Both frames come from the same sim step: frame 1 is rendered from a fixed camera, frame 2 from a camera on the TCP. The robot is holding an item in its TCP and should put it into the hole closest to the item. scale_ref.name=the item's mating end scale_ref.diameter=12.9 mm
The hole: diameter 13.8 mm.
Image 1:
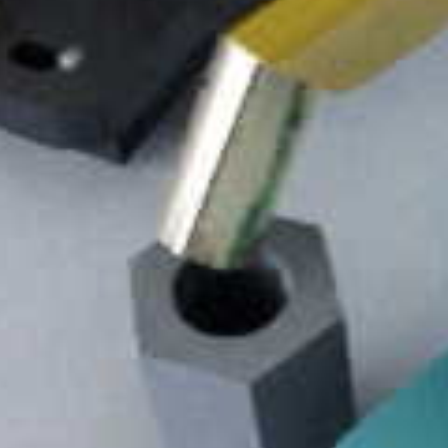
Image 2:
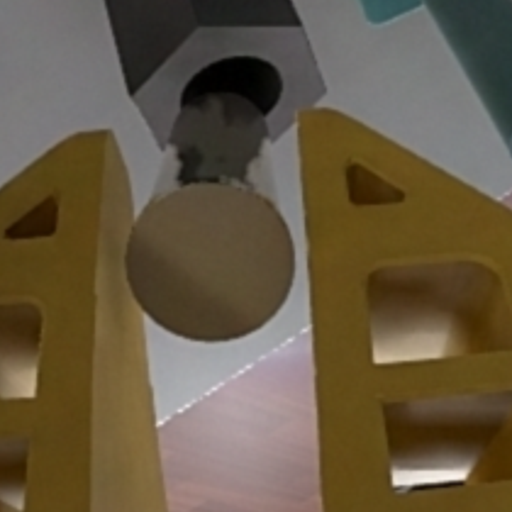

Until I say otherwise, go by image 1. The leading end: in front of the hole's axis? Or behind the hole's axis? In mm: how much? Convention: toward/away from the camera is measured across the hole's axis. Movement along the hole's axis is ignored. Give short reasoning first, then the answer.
Image 1: leading end at (204, 239), hole at (230, 287)
Image 2: leading end at (220, 139), hole at (231, 95)
Let g be the gap along the axis, d the offset away from image 1's camera, and s the offset to the right in image 1
s ≈ -1.8 mm
In image 1 it looks 5.9 mm out along the axis: 0.61 g + 0.79 d + 0.01 s = 5.9
In image 2 it looks 4.8 mm out along the axis: 0.73 g - 0.28 d - 0.62 s = 4.8
Solving: g = 6.1 mm, d = 2.8 mm
Answer: behind, 2.8 mm
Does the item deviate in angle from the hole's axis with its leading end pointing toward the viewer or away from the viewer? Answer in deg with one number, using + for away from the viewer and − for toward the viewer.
-21
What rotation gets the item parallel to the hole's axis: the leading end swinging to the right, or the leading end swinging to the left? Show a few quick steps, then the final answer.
Leading end at (204, 239)
20 mm back along its center line: (265, 83)
If it were straight, that would be at (177, 117)
The difference has a component of 95.7 px to the right
At about 9.5 px/mm, that's 95.7 / 9.5 = 10.1 mm
Its tail end leans asin(10.1 / 20) = 30° that way, so its leading end points to the left
Answer: right
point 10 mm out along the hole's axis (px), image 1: (219, 233)
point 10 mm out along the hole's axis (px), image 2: (251, 151)
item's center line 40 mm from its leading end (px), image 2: (211, 246)
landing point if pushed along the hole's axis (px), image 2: (209, 106)
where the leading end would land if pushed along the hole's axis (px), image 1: (211, 272)
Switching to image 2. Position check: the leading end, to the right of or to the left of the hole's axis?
left
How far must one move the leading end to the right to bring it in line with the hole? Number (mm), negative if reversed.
3.3
